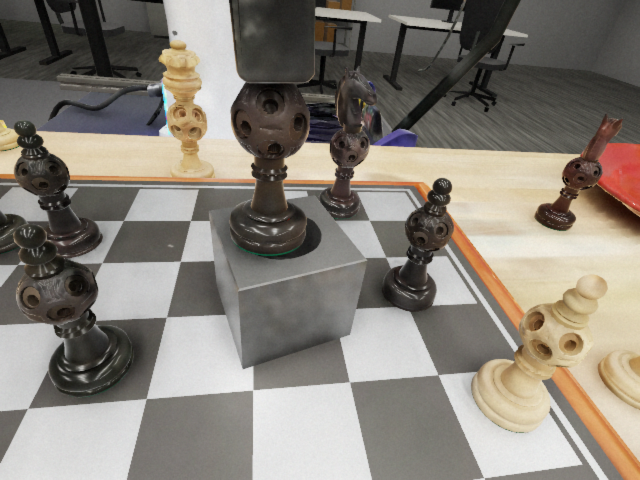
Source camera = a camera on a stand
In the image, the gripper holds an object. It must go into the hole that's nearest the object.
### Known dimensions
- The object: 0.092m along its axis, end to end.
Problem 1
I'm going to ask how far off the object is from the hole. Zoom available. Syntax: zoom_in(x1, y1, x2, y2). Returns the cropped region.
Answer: zoom_in(130, 0, 460, 330)
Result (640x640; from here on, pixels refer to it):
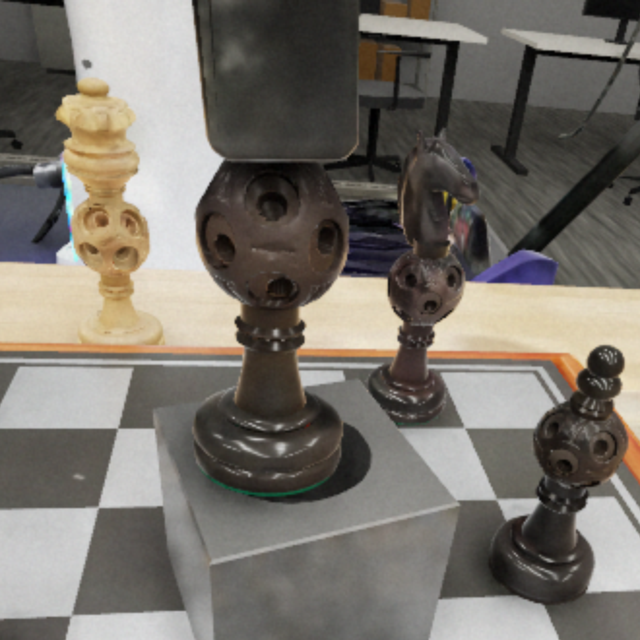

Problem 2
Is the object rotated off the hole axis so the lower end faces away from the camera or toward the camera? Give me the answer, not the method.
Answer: toward

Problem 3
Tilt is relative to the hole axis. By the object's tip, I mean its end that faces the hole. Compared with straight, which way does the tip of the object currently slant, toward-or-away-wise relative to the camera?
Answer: Toward the camera

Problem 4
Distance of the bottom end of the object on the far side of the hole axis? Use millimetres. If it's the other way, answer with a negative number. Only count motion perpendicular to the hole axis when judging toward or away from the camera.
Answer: -4.1

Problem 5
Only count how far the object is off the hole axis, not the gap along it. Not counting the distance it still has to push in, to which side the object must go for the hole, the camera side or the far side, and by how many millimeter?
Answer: To the far side, 4.1 mm.

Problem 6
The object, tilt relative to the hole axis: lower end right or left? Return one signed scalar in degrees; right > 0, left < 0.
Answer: -1

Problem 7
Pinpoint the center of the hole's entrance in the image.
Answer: (291, 451)

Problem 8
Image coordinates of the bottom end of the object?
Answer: (267, 459)

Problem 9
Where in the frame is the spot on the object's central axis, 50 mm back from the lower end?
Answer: (277, 206)

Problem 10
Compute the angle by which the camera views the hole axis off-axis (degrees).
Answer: 54 degrees

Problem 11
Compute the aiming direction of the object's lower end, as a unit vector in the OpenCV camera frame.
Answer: [-0.11, 0.85, 0.52]

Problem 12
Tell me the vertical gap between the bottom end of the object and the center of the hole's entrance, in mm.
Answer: 0.9 mm

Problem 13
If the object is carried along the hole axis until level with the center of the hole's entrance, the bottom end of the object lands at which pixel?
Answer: (267, 462)

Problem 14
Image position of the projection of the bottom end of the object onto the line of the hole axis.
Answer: (291, 447)
